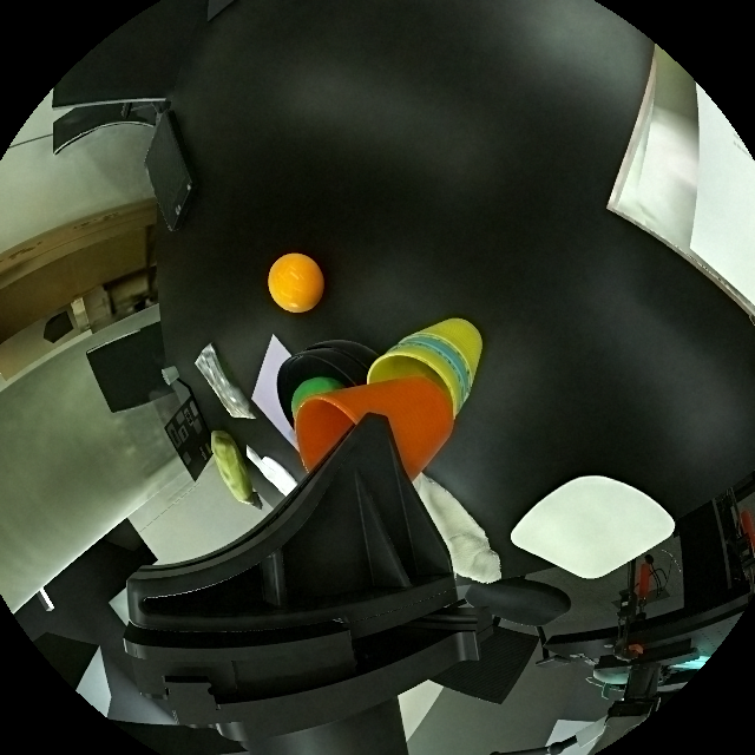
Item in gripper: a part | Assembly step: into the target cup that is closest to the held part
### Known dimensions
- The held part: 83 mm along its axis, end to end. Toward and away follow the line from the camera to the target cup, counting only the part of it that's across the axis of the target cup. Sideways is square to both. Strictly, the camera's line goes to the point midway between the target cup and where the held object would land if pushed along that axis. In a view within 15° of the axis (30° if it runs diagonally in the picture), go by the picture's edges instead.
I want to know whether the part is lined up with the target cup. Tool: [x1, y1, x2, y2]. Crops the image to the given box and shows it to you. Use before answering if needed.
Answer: [330, 270, 580, 520]
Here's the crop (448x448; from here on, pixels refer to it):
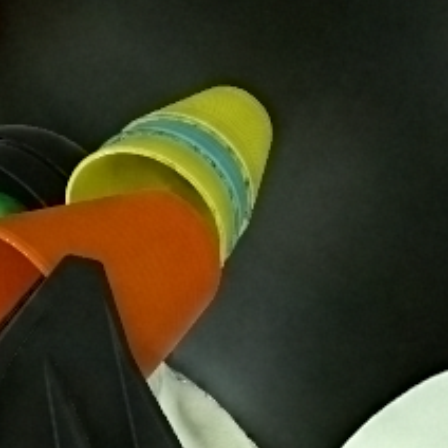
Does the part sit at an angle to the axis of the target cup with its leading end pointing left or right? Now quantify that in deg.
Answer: right, 13.5°
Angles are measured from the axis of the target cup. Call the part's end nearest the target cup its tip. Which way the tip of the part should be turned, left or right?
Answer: It should be turned to the left.
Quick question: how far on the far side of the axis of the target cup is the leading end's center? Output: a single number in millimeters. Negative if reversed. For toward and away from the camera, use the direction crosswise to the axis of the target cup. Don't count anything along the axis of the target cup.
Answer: -9.6
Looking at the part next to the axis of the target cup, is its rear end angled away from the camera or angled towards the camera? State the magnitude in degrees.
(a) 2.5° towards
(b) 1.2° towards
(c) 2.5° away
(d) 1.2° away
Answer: a
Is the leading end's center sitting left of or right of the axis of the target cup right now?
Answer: right
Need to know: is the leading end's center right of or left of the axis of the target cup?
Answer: right
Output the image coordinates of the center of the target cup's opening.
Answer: (140, 230)
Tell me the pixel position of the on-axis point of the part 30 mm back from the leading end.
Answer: (117, 281)
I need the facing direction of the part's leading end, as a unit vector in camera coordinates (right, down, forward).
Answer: [0.68, -0.27, 0.69]
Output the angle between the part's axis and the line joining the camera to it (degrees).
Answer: 42.0°
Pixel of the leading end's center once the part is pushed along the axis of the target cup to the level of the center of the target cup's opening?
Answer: (175, 238)
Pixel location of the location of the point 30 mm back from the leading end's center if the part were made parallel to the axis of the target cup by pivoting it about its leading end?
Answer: (128, 297)
